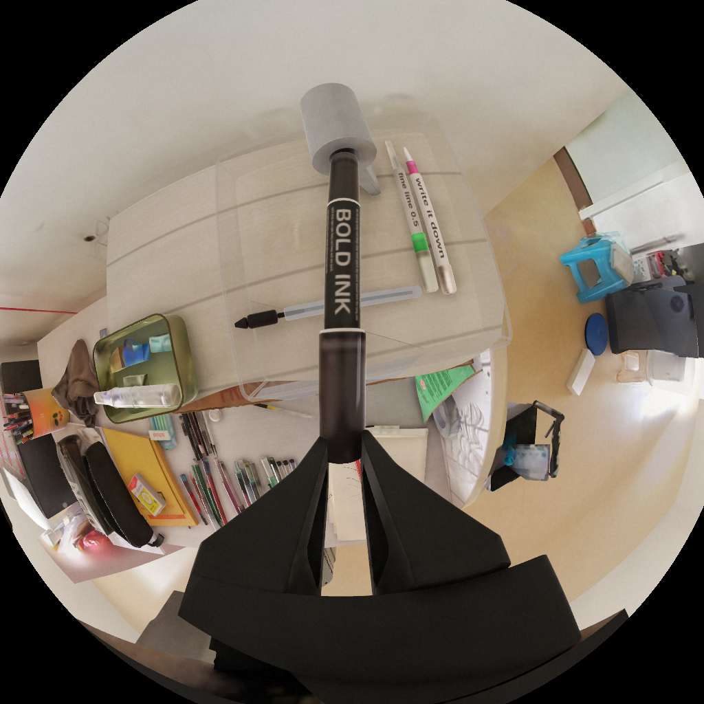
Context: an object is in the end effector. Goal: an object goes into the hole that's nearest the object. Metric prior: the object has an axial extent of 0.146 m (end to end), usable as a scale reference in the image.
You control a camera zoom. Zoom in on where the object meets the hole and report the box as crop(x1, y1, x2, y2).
crop(290, 130, 460, 300)
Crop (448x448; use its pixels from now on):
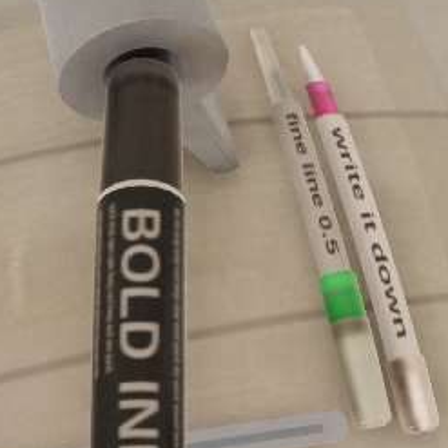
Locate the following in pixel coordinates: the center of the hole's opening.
[144, 74]
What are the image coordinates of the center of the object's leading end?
[145, 74]
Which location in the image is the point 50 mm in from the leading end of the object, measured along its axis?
[142, 289]
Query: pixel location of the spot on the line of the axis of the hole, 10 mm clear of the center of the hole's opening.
[154, 109]
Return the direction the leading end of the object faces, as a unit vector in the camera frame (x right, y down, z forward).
[0.00, -1.00, 0.02]
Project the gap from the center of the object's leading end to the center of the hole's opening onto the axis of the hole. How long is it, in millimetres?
5 mm
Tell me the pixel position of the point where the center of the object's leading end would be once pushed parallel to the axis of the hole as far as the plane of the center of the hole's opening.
[140, 59]
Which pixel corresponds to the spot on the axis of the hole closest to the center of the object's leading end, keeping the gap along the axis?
[149, 90]
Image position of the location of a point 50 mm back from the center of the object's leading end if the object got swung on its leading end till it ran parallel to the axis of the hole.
[203, 290]
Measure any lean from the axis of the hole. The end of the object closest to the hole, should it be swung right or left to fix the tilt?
It should be swung left.
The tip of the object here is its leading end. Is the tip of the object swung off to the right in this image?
Yes.
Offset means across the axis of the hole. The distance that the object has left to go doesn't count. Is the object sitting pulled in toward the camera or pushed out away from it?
Pulled in toward the camera, 6 mm.
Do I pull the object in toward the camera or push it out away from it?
Push it out away from the camera, 6 mm.
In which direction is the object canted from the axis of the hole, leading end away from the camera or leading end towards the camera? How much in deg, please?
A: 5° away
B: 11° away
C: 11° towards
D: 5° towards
A
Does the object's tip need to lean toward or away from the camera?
It needs to lean toward the camera.
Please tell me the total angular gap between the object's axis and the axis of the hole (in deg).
13°
